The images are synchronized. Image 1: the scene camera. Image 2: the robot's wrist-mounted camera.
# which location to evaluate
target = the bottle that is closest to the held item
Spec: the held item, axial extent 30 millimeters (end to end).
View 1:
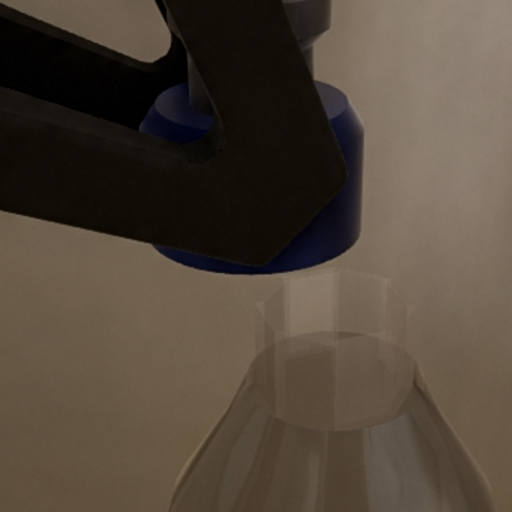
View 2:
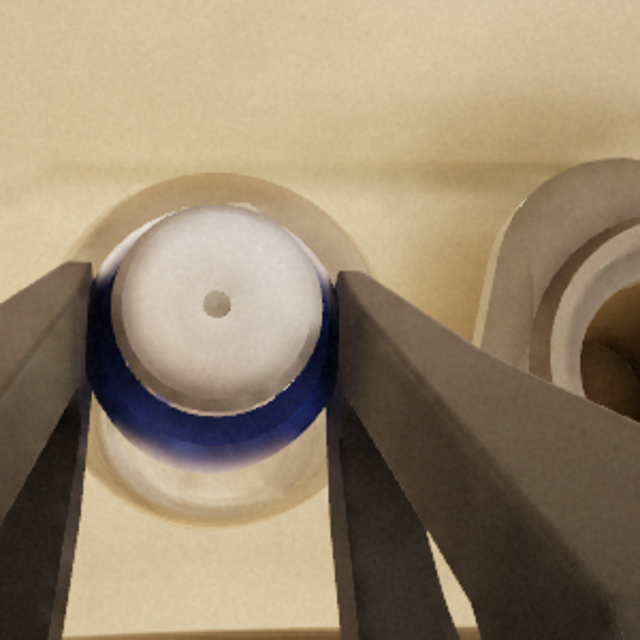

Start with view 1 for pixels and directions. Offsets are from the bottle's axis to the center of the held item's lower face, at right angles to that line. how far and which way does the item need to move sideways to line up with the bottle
10.2 mm right
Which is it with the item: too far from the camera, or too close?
Too close to the camera, 1.4 mm.
